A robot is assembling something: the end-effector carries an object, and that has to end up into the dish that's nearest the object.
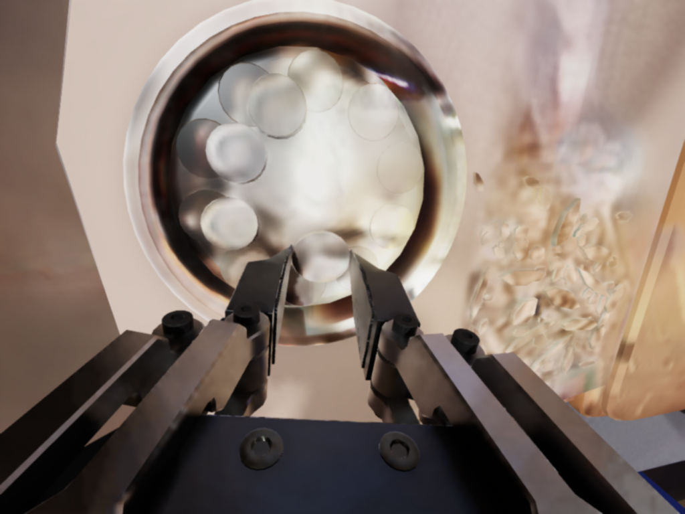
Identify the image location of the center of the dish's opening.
(315, 197)
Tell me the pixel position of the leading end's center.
(320, 256)
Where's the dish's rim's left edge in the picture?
(140, 203)
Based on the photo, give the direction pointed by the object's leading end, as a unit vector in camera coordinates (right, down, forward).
[-0.05, -0.52, 0.85]
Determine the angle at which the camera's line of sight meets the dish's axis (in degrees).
11°
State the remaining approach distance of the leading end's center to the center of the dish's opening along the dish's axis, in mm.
Unclear when looking along the axis: probably 3 to 19 mm. A look from the side would help.
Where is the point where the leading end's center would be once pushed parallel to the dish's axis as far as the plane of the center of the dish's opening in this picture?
(315, 247)
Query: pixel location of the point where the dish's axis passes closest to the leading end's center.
(320, 202)
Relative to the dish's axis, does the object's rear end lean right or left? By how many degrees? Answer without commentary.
left, 10°
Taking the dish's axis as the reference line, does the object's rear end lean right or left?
left
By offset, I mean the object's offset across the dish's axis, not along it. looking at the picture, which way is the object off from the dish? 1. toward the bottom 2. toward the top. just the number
1
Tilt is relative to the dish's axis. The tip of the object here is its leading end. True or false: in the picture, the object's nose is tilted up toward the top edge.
True
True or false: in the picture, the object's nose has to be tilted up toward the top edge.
False
